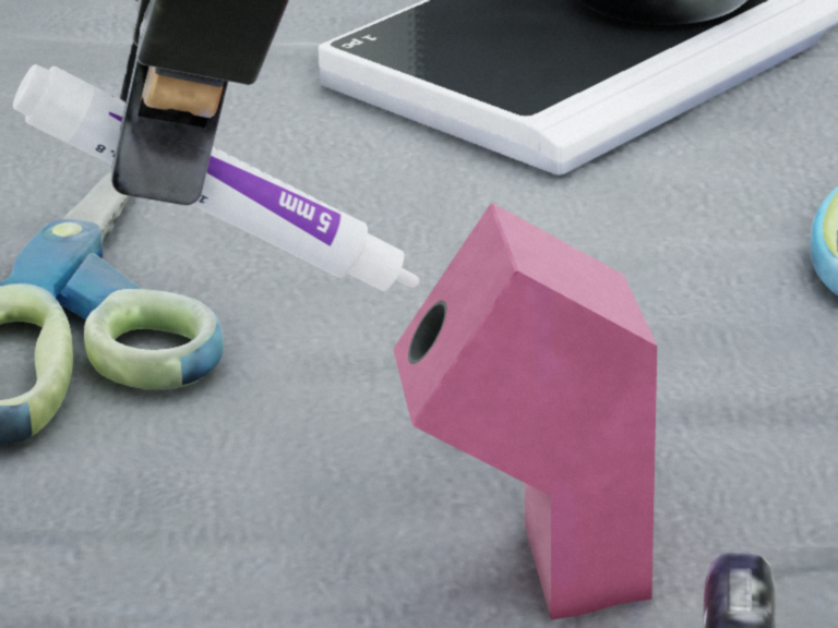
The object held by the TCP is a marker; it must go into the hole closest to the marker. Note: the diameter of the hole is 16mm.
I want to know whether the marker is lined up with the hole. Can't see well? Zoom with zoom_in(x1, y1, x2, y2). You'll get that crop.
zoom_in(200, 180, 490, 470)
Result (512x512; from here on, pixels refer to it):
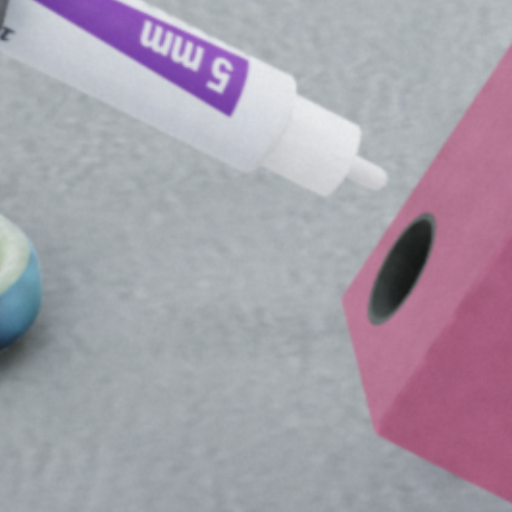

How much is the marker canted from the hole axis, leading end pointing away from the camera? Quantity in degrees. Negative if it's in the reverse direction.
1

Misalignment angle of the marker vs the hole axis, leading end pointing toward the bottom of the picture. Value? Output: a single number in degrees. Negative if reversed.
-1
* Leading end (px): [385, 183]
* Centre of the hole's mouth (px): [401, 268]
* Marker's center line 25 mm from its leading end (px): [236, 108]
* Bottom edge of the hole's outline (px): [375, 317]
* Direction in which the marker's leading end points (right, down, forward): [0.84, 0.42, 0.33]
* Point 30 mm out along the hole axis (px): [224, 176]
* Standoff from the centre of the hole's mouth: 8.0 mm
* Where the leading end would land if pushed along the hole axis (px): [432, 208]
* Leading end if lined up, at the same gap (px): [355, 244]
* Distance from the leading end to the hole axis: 9.8 mm
